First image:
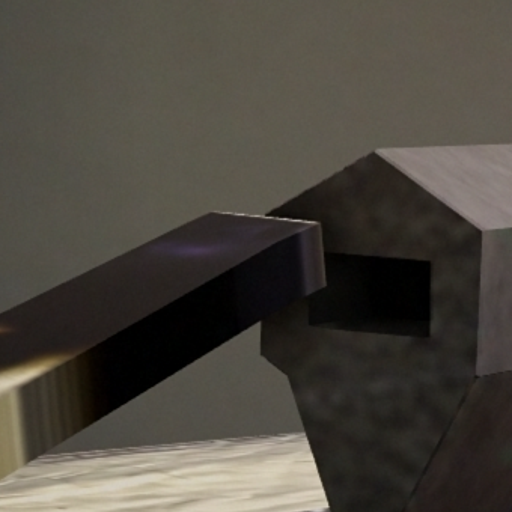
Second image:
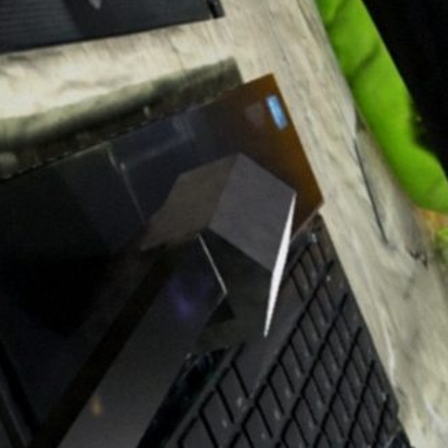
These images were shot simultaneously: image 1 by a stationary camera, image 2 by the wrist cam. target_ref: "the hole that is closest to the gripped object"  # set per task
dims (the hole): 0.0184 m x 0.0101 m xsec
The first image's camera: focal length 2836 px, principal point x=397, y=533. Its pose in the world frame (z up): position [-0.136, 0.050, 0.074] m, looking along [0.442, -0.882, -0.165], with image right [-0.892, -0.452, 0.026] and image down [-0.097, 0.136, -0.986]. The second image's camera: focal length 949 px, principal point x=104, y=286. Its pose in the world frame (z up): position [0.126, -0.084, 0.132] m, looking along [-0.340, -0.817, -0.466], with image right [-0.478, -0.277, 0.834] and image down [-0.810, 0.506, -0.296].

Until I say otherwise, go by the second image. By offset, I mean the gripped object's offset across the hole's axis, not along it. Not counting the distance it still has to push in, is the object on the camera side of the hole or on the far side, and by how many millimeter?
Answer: On the camera side, 11.7 mm.

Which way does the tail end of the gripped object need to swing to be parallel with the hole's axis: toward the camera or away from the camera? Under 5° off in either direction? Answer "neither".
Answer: Toward

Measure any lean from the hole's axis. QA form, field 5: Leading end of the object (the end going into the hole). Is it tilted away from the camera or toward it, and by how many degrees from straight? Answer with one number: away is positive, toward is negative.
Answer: -9.0°

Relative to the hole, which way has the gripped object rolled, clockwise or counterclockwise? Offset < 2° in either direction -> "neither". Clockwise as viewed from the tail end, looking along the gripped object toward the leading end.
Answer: neither

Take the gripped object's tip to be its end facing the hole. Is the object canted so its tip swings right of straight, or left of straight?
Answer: Right

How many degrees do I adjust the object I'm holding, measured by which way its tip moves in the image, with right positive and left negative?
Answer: -6.8°
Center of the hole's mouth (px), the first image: x=368, y=294
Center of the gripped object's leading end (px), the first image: x=270, y=247
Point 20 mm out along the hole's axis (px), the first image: x=294, y=303
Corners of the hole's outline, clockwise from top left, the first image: x=308, y=250, x=432, y=260, x=429, y=338, x=305, y=326
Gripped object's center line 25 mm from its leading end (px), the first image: x=175, y=296
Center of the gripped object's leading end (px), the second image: x=198, y=266
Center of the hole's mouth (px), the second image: x=203, y=294
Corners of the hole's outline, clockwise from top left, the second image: x=168, y=269, x=205, y=257, x=237, y=318, x=200, y=329
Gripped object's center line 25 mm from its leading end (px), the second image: x=157, y=332
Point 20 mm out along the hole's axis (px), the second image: x=186, y=339
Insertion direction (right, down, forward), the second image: [0.28, -0.51, 0.82]
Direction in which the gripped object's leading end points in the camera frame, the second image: [0.42, -0.58, 0.70]
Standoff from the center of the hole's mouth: 7.5 mm
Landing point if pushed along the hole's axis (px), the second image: x=204, y=250
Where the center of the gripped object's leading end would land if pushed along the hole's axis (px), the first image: x=297, y=244

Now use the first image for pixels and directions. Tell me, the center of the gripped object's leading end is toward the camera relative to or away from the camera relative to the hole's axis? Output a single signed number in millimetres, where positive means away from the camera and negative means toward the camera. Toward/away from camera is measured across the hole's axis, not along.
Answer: 9.7

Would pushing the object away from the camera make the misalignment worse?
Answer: Yes
